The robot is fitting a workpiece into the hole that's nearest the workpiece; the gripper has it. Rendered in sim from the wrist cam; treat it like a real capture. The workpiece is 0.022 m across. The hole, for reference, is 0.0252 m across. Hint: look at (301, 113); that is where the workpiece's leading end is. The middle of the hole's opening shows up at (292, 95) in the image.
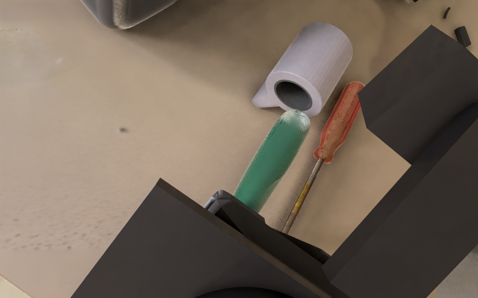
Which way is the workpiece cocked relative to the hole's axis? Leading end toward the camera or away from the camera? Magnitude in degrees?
4 deg toward

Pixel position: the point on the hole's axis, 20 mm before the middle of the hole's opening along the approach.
(278, 118)

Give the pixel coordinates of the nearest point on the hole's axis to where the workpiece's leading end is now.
(287, 104)

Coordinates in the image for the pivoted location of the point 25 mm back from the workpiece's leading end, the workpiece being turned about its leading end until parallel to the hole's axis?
(283, 143)

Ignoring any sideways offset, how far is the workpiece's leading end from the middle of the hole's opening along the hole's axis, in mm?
8 mm

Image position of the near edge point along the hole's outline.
(298, 85)
